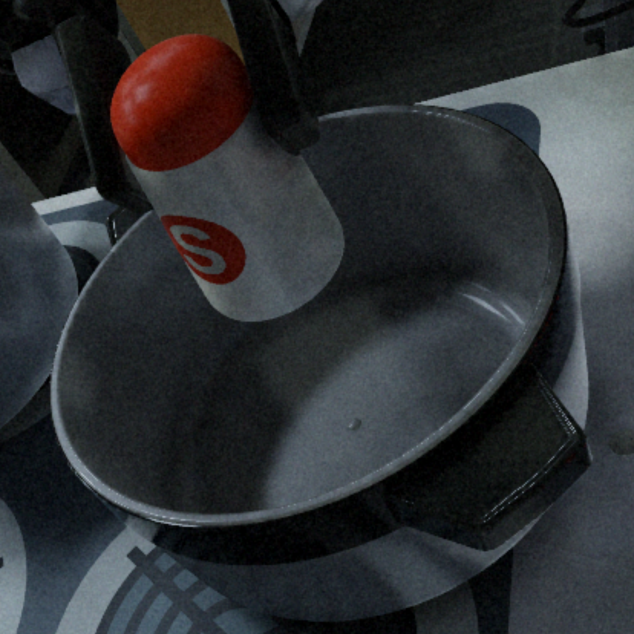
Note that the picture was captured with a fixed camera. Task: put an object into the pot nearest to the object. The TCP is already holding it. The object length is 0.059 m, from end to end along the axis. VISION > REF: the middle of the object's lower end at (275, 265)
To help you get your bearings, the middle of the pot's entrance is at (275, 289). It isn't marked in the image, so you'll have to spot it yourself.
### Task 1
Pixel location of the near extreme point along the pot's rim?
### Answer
(376, 467)
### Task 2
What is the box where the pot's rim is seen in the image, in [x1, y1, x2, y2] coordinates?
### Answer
[60, 111, 547, 513]
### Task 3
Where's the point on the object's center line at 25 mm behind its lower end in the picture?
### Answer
(230, 190)
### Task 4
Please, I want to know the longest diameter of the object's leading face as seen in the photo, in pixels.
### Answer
149 px
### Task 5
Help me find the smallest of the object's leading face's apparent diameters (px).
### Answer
99 px
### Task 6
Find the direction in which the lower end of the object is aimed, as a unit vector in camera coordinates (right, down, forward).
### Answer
[0.46, 0.51, 0.73]
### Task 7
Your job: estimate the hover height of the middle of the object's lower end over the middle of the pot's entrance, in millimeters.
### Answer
2.2 mm
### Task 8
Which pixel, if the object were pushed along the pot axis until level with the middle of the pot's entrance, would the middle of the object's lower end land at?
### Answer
(279, 272)
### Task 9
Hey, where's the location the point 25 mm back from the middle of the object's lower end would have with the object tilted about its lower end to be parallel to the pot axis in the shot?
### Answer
(229, 185)
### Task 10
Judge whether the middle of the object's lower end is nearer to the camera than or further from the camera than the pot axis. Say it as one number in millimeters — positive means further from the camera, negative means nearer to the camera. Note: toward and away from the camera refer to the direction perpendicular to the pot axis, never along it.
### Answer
4.9
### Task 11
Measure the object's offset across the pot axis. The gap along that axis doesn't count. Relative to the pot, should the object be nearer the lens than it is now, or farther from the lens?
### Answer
Nearer
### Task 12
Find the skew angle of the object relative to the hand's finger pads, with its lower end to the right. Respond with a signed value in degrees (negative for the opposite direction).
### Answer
0
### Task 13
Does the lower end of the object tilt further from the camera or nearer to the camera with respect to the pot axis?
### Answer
further
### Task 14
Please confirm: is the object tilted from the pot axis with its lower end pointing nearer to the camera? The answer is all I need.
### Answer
no
